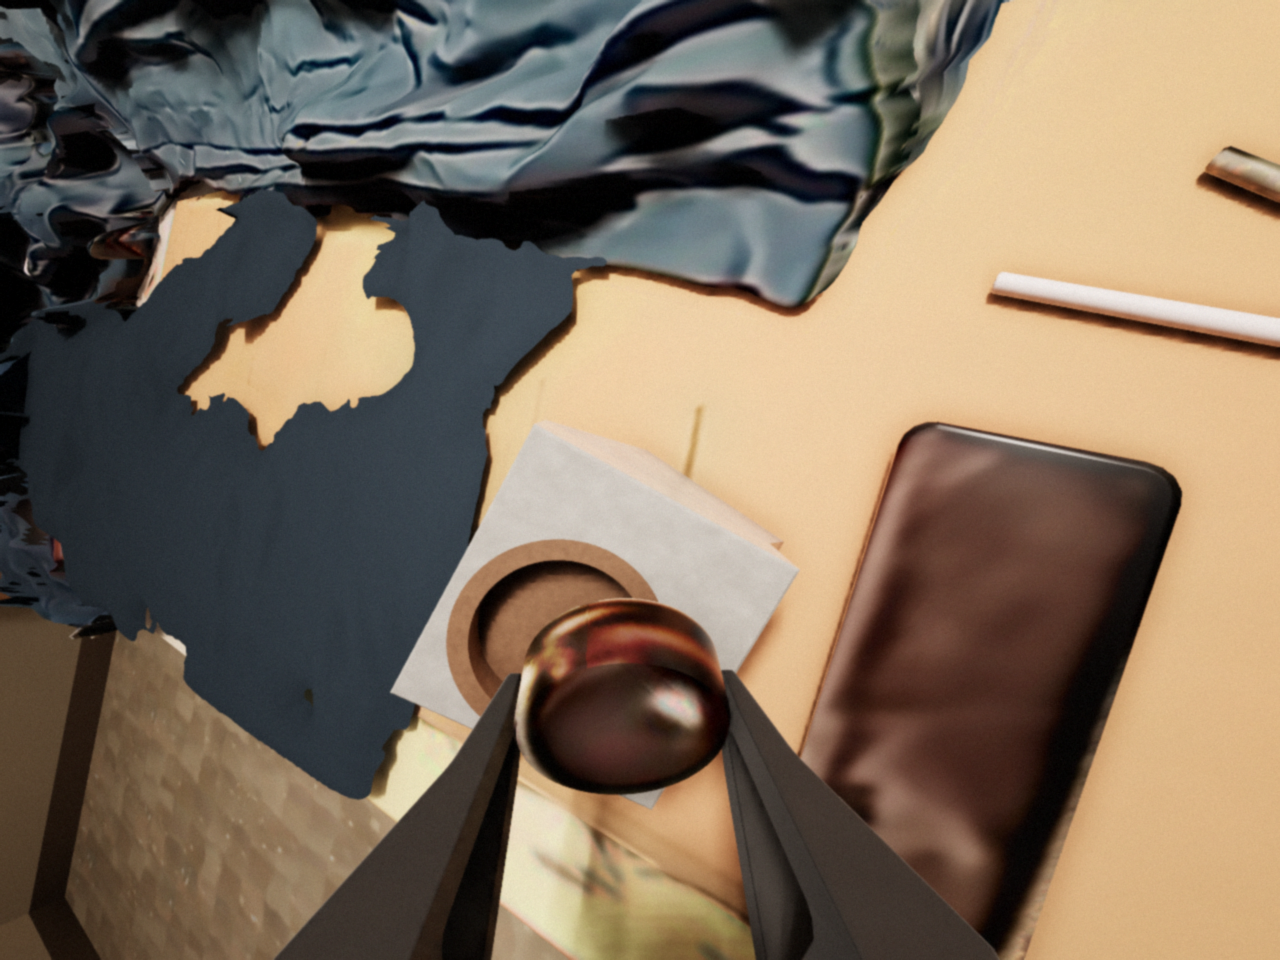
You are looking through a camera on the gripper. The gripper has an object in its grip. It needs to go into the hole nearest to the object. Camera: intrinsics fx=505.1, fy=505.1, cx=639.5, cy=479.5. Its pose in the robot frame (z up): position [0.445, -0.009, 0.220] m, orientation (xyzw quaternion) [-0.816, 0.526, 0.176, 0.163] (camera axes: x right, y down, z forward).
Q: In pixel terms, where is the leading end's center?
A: x=621, y=668
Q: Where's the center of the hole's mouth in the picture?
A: x=558, y=645
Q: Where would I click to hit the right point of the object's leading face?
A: x=716, y=670
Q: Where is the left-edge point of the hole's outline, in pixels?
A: x=467, y=642
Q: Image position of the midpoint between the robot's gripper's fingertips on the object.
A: x=621, y=684
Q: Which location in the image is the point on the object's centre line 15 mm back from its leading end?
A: x=623, y=717
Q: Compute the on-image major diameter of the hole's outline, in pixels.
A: 178
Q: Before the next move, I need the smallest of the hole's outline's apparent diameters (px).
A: 165
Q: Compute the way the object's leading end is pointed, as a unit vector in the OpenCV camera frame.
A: [-0.05, -0.50, 0.87]
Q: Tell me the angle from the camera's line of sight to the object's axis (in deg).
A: 50
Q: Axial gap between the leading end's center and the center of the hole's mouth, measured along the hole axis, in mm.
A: 16 mm
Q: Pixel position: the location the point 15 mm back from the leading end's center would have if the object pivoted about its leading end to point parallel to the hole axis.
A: x=623, y=700
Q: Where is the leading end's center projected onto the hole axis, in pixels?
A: x=553, y=673
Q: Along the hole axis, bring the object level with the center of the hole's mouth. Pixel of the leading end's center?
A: x=620, y=641
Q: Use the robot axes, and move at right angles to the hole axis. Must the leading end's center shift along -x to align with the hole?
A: yes
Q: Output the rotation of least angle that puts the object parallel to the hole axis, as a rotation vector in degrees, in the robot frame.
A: [-7, 16, 11]
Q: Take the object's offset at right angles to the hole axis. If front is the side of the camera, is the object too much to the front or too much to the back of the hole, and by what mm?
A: Too much to the front, 2 mm.
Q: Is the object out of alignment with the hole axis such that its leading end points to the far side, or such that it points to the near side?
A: near side
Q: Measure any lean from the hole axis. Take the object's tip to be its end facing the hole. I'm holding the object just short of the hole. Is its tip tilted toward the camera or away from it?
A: Toward the camera.
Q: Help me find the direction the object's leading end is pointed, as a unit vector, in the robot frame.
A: [0.34, 0.63, -0.70]
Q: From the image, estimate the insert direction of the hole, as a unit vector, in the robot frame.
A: [0.00, 0.56, -0.83]
